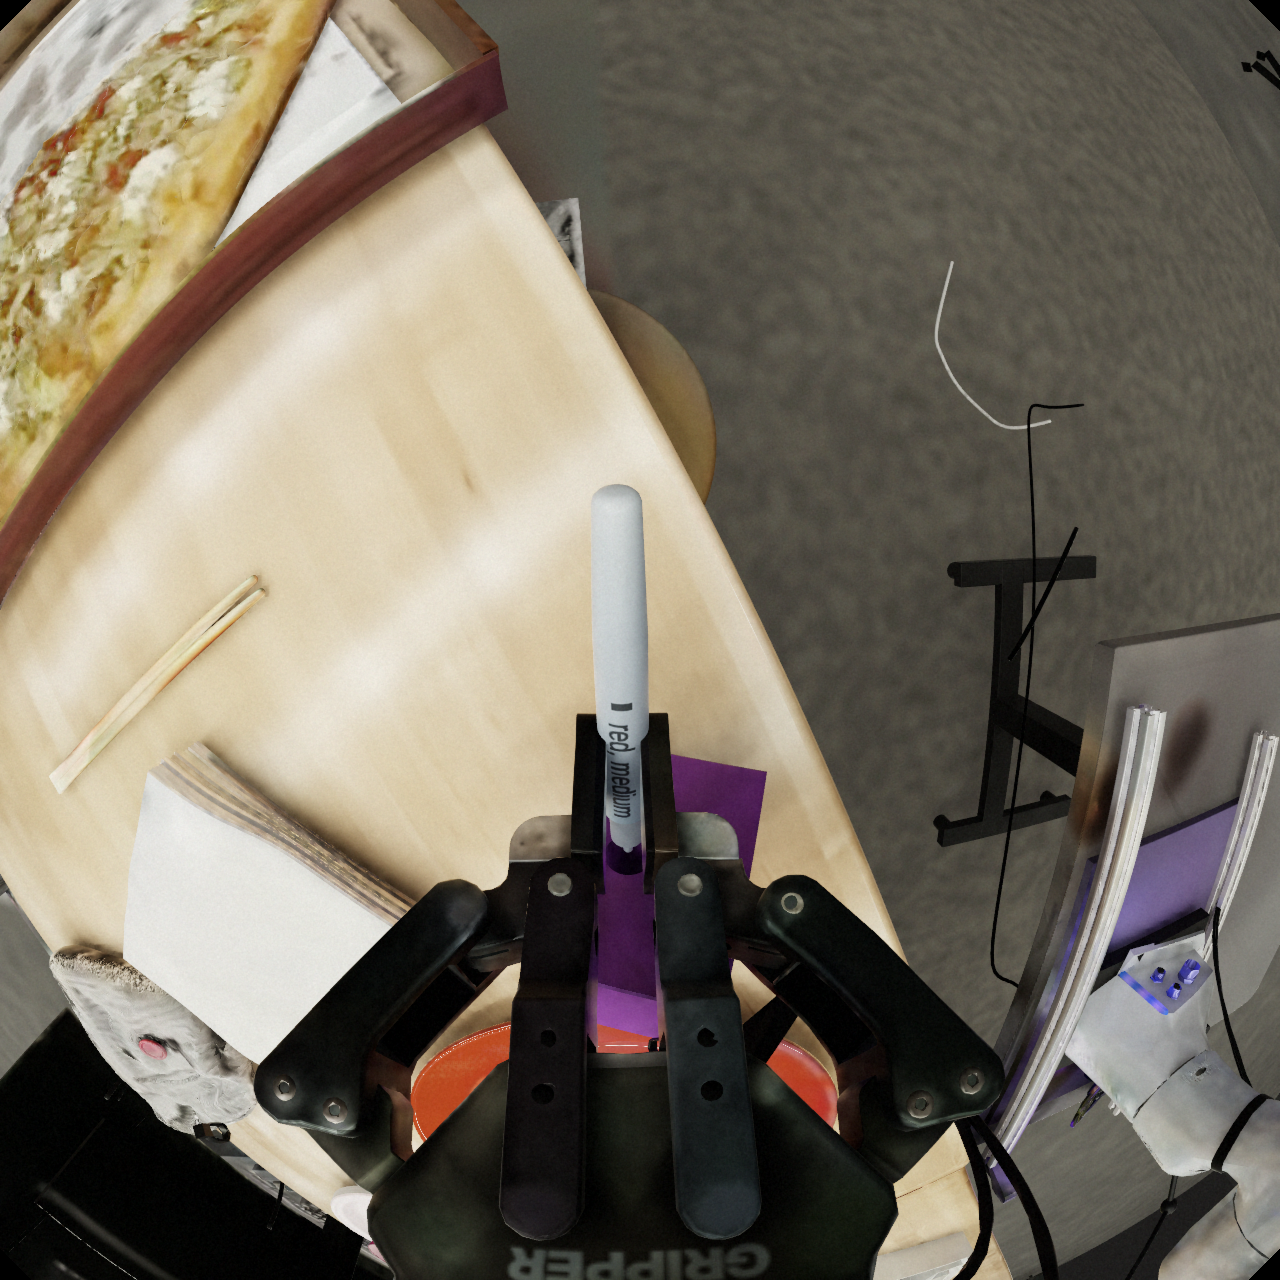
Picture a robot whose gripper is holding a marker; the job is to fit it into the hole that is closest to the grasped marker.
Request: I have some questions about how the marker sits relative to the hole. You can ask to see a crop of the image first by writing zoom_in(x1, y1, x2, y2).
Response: zoom_in(550, 740, 730, 920)
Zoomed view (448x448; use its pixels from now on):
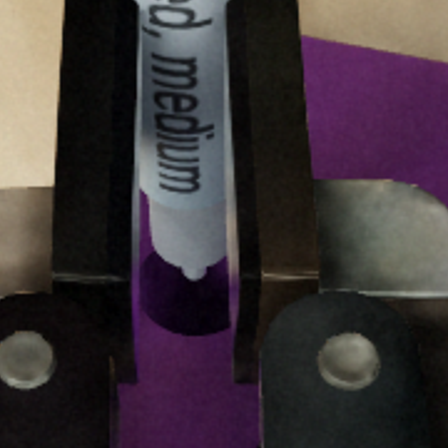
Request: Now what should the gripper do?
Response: It's lined up and straight, so slide it straight in.
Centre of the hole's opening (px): (195, 285)
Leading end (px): (194, 274)
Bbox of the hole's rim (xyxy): [136, 236, 255, 335]
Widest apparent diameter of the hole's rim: 119 px
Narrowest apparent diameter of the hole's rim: 99 px
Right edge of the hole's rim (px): (255, 284)
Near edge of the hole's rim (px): (196, 336)
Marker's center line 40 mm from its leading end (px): (186, 58)
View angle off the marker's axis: 31°
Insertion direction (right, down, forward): [-0.01, 0.79, 0.62]
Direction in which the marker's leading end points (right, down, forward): [0.00, 0.77, 0.63]
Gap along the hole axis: 2.3 mm
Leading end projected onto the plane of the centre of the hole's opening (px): (194, 284)
